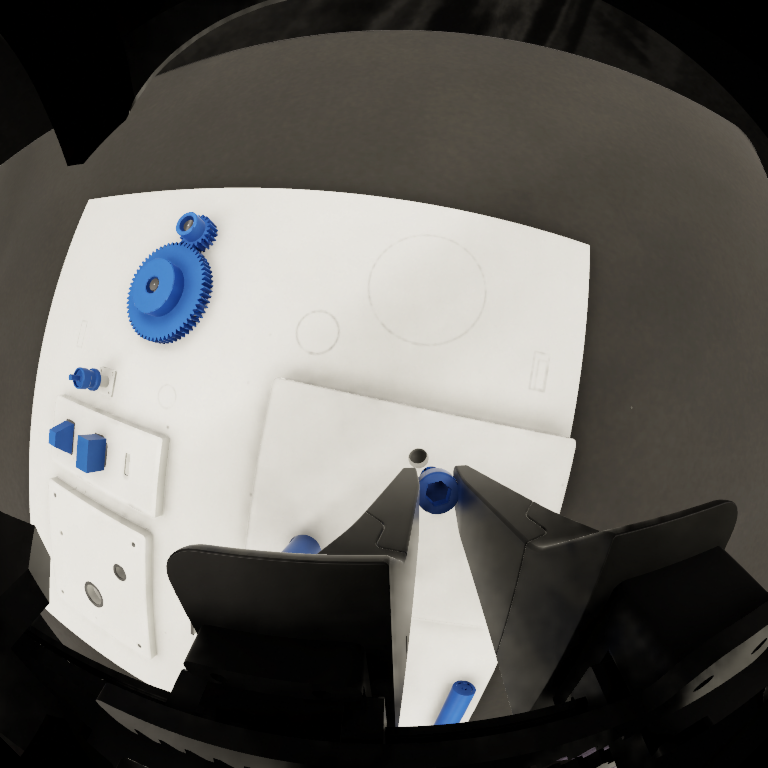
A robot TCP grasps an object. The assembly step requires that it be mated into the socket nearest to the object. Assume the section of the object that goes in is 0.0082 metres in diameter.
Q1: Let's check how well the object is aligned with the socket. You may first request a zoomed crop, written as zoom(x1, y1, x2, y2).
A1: zoom(380, 430, 480, 530)
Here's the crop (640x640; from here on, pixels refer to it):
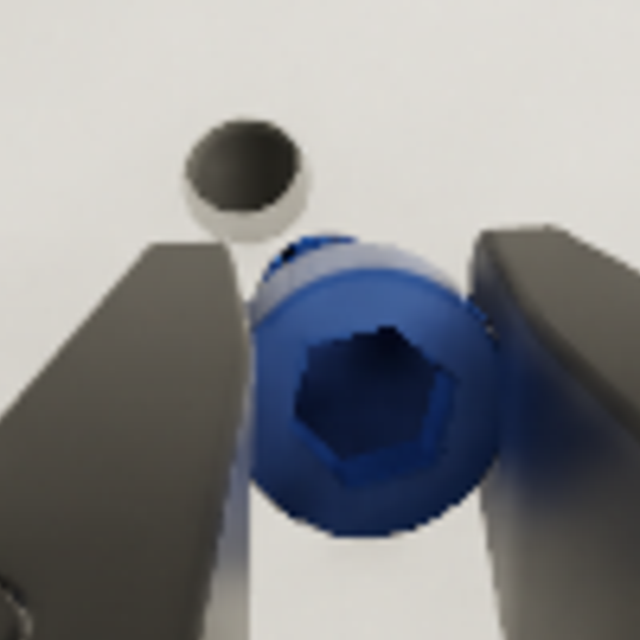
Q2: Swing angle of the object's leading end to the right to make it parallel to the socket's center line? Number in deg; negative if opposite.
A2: 1
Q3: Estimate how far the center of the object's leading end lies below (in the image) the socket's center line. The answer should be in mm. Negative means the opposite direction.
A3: 2
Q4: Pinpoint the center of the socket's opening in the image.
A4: (246, 182)
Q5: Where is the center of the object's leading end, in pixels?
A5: (324, 301)
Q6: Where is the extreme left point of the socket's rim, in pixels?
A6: (182, 182)
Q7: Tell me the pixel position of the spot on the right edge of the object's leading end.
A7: (397, 300)
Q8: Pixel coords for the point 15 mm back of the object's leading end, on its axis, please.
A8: (346, 349)
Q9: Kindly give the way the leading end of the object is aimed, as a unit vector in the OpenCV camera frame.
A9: [0.06, 0.09, 0.99]
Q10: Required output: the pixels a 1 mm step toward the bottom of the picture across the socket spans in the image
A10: 13.8
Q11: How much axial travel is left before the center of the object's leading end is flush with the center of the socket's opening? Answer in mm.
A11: Unclear from nearly end-on: probably 24 to 41 mm. A side view would settle it.
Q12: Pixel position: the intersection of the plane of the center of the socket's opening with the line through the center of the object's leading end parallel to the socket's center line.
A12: (296, 214)
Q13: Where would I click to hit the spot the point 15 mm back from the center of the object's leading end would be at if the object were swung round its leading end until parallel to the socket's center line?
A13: (342, 356)
